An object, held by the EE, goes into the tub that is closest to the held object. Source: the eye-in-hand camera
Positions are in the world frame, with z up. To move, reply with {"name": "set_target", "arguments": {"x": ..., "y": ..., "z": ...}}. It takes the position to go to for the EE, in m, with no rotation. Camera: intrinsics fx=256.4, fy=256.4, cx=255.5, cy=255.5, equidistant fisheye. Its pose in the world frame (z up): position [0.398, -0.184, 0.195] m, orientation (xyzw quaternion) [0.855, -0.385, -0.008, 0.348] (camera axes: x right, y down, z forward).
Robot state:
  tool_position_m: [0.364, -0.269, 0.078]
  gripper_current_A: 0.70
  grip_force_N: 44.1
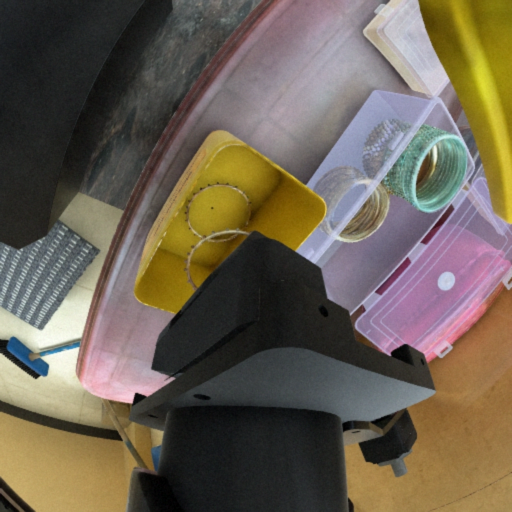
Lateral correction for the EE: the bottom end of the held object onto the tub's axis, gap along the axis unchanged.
{"name": "set_target", "arguments": {"x": 0.366, "y": -0.264, "z": 0.078}}
